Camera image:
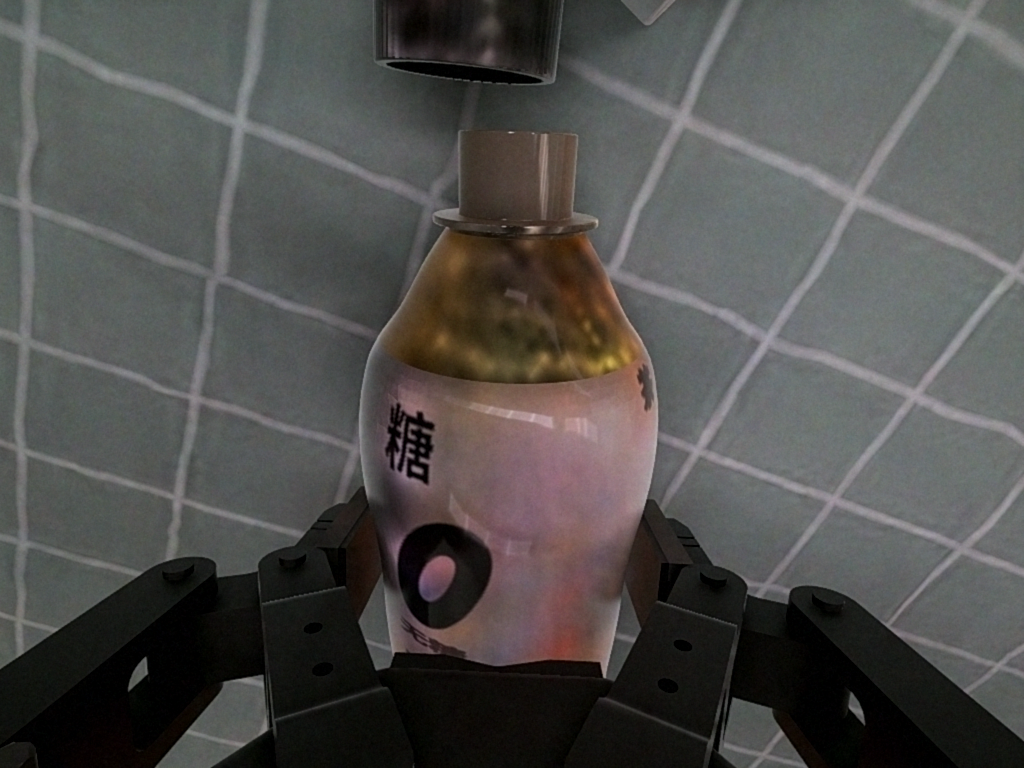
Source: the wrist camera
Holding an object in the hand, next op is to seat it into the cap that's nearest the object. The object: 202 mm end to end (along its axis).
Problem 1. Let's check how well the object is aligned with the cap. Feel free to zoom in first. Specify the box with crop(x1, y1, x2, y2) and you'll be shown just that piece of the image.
crop(300, 0, 790, 490)
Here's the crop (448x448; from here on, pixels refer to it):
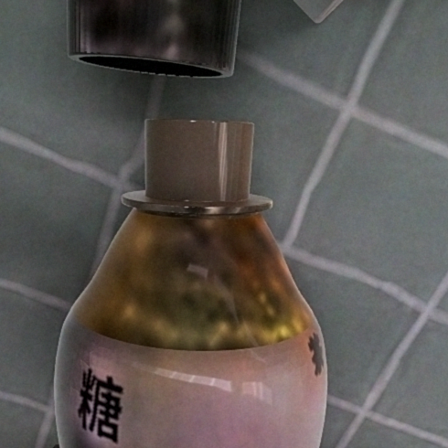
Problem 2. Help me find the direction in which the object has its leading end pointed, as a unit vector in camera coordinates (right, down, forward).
[0.03, -0.92, -0.39]
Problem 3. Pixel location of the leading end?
(199,121)
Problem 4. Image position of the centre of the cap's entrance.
(151,66)
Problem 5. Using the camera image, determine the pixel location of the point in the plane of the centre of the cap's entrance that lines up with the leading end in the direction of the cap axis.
(203,72)
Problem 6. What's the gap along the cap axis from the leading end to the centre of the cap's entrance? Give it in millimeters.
8.7 mm
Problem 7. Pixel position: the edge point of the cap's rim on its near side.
(148,59)
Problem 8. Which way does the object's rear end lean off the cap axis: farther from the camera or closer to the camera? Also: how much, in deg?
1.6 degrees closer
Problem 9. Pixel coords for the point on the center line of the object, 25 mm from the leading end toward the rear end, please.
(196,245)
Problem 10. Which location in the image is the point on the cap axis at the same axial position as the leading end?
(149,116)
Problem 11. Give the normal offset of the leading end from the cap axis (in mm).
10.2
